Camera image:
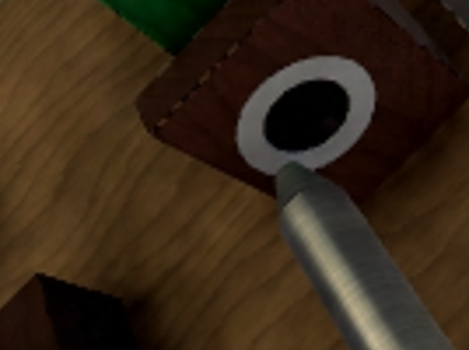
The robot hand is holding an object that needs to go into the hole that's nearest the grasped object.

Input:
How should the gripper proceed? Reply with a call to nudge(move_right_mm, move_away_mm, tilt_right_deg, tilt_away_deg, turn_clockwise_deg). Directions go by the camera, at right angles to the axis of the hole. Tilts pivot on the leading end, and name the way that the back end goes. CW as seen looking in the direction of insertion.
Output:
nudge(6.0, 8.0, -1, 0, 0)

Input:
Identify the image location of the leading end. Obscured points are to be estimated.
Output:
(288, 171)

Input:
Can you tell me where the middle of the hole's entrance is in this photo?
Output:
(307, 117)

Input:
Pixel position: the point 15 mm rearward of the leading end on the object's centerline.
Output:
(340, 254)

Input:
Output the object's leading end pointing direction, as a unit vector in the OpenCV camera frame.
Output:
[-0.52, -0.56, 0.64]

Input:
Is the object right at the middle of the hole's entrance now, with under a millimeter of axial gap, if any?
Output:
no

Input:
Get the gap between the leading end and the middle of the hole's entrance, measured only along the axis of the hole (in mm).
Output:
14.0

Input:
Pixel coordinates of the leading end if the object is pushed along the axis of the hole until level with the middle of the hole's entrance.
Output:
(247, 105)

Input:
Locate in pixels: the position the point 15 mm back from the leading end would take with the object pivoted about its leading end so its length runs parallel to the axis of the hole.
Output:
(338, 255)
